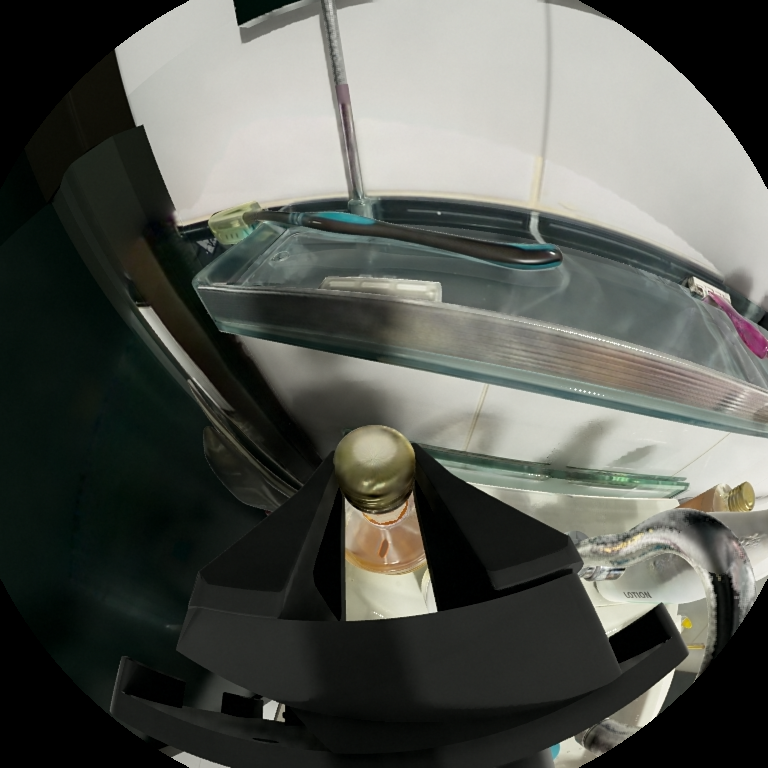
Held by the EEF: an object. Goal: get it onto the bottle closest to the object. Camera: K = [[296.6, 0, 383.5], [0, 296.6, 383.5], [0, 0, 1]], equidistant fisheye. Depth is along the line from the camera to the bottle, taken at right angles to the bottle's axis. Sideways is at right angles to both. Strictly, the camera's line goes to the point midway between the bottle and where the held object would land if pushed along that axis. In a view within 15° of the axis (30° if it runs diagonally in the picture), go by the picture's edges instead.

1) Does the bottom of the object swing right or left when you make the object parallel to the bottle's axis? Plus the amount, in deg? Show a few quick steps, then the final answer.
Bottom at (377, 479)
10 mm back along its center line: (376, 469)
If it were straight, that would be at (373, 470)
The difference has a component of 2.7 px right
At about 2.8 px/mm, that's 2.7 / 2.8 = 1.0 mm
Its tail end leans asin(1.0 / 10) = 6° that way, so its bottom points left
So: Right, 6°

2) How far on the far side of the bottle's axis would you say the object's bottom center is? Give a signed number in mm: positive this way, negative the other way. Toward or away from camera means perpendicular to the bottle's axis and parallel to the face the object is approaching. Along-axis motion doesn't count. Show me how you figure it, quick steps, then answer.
Bottom at (377, 479), bottle at (381, 495)
Gap along the axis ≈ 32.4 mm
Pushed straight on, it lands at (385, 499)
Its miss has a component of 5.2 px closer to the camera
Scale that way ≈ 1.94 px/mm
Offset = 5.2 / 1.94 = 2.7 mm
So: -2.7

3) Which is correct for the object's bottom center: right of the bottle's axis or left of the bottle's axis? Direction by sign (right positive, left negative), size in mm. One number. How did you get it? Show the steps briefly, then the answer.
Bottom at (377, 479), bottle at (381, 495)
Gap along the axis ≈ 32.4 mm
Pushed straight on, it lands at (385, 499)
Its miss has a component of 2.1 px right
Scale that way ≈ 2.05 px/mm
Offset = 2.1 / 2.05 = 1.0 mm
So: 1.0

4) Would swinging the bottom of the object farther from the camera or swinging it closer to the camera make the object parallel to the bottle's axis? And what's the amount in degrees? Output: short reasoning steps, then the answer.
If it were straight, the object would be seen about 19° from end-on
It's seen about 21° from end-on
Its tail end leans 21 - 19 = 2° farther from the camera, so its bottom points closer to the camera
So: Farther, 2°
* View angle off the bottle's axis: 16°
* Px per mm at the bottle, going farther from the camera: 1.9
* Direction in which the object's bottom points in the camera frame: [0.01, 0.64, 0.77]
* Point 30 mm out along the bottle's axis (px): (373, 476)
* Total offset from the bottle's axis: 2.9 mm
